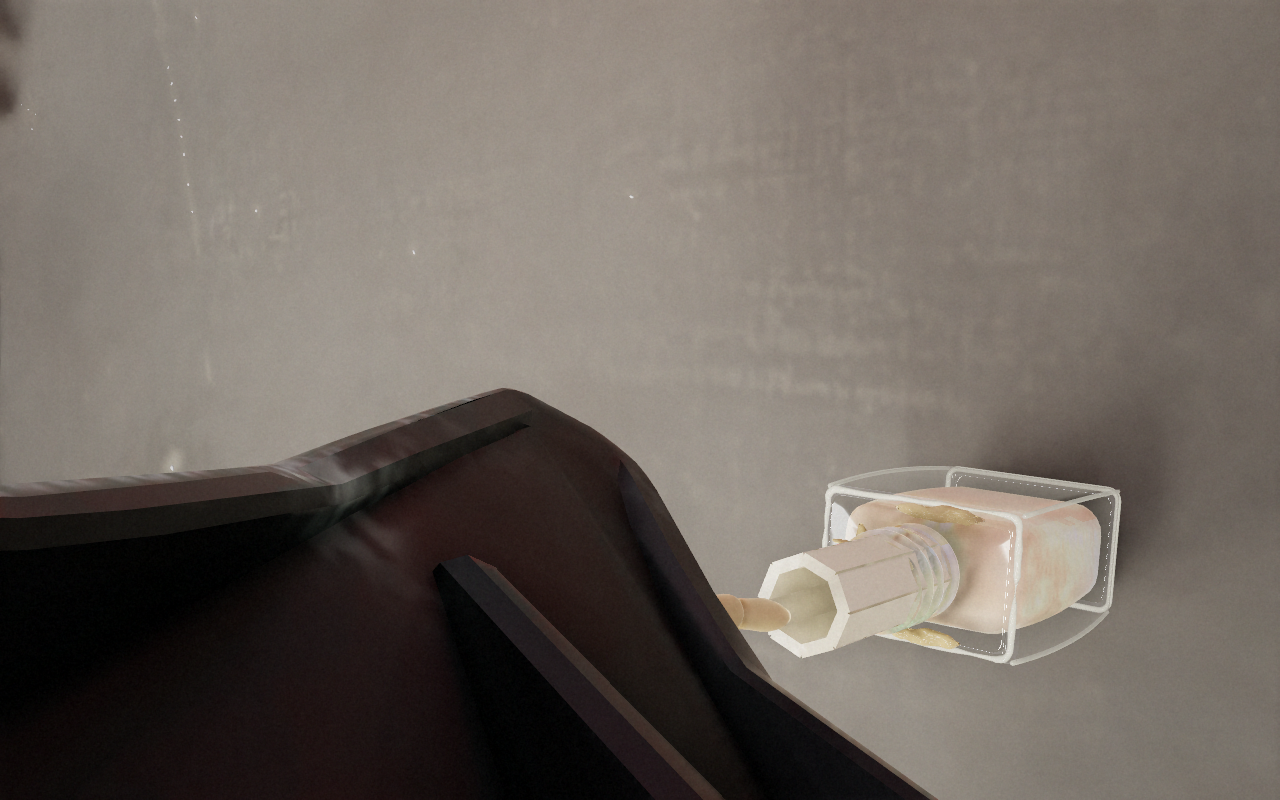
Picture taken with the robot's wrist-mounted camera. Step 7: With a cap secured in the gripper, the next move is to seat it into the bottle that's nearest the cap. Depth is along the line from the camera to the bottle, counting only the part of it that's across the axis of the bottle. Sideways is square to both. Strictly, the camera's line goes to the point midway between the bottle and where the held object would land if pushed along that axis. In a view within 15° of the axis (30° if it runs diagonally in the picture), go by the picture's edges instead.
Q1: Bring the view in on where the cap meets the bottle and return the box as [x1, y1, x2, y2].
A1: [670, 490, 870, 690]
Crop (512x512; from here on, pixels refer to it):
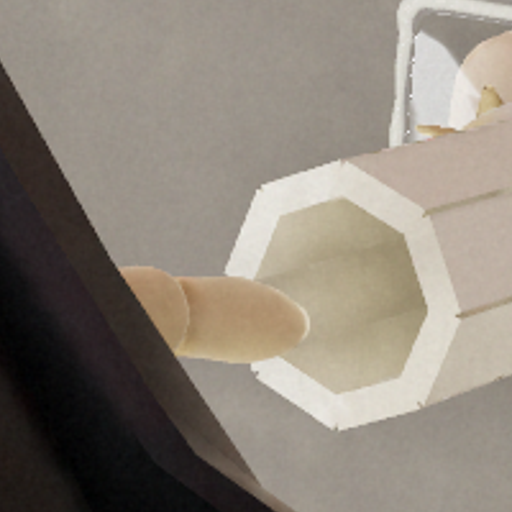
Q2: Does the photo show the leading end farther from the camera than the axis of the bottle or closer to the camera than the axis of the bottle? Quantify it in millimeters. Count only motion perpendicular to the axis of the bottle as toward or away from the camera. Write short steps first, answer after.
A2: Leading end at (283, 322), bottle at (340, 295)
Gap along the axis ≈ 5.3 mm
Pushed straight in, it lands at (351, 300)
Its miss has a component of 9.1 px closer to the camera
Scale that way ≈ 20.53 px/mm
Offset = 9.1 / 20.53 = 0.4 mm
Answer: closer, 0.4 mm
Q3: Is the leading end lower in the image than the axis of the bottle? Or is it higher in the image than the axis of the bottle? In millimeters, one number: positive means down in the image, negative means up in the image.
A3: 0.3
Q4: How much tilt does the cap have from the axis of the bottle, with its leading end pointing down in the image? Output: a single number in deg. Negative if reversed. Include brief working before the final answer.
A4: Leading end at (283, 322)
10 mm back along its center line: (153, 315)
If it were straight, that would be at (142, 366)
The difference has a component of 45.3 px up in the image
At about 27.18 px/mm, that's 45.3 / 27.18 = 1.7 mm
Its rear end leans asin(1.7 / 10) = 10° that way, so its leading end points down in the image
Answer: 10
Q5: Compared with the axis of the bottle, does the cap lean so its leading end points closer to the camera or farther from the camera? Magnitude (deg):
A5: farther, 6°
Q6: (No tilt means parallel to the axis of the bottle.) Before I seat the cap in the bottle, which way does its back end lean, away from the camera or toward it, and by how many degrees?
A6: Toward the camera, by 6 degrees.
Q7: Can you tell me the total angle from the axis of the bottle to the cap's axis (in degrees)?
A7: 11°
